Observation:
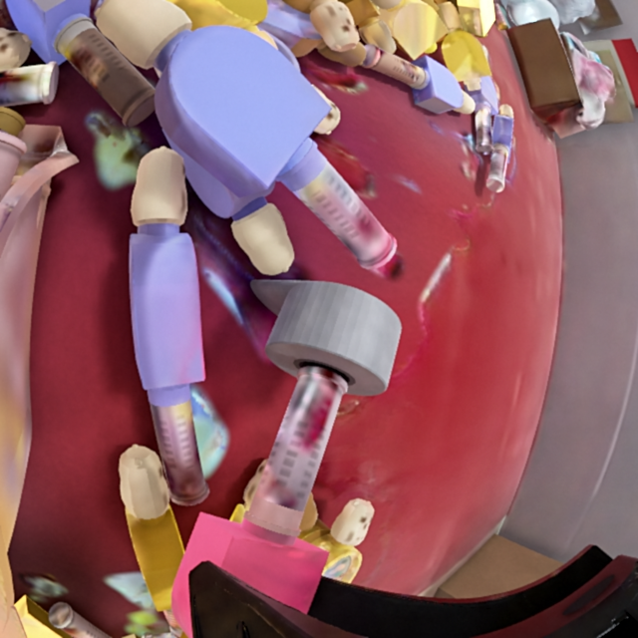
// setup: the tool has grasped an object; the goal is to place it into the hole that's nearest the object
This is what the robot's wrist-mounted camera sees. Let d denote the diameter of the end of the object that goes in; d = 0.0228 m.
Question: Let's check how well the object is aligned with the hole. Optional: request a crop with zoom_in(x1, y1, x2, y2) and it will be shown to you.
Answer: zoom_in(220, 320, 480, 580)
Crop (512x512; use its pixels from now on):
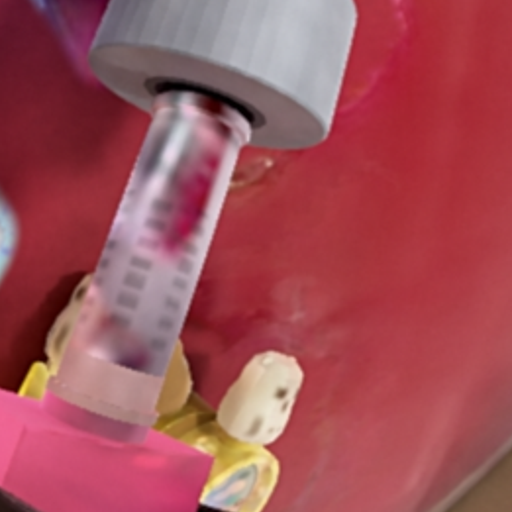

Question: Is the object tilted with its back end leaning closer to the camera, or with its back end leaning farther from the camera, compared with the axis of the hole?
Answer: closer

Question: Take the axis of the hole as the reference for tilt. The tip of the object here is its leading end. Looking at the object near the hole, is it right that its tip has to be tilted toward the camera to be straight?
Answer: Yes
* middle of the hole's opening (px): [204, 104]
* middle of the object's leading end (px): [202, 113]
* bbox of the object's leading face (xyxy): [154, 88, 251, 135]
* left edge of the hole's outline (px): [153, 87]
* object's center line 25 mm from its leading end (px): [167, 215]
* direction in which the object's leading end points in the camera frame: [0.30, -0.81, 0.51]
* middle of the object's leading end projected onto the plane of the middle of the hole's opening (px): [205, 105]
